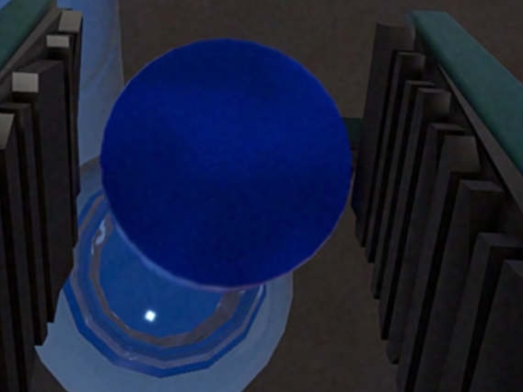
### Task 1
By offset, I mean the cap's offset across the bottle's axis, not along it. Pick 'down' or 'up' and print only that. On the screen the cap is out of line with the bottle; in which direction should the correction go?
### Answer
down
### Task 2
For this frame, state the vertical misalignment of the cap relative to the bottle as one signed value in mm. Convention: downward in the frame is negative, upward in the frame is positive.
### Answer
+11 mm
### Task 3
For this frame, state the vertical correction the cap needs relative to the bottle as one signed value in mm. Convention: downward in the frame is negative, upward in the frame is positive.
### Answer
-11 mm
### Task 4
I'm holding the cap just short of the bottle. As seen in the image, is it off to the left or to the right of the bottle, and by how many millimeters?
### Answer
To the right, 6 mm
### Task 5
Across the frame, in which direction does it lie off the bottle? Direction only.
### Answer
right
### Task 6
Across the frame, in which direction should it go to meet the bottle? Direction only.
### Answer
left
